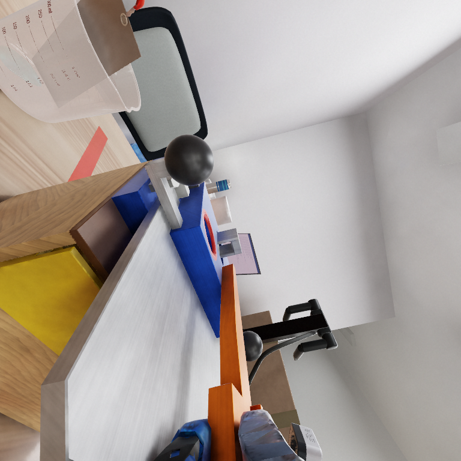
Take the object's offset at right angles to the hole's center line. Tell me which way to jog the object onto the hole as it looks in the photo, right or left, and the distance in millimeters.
Left, 1.2 millimeters
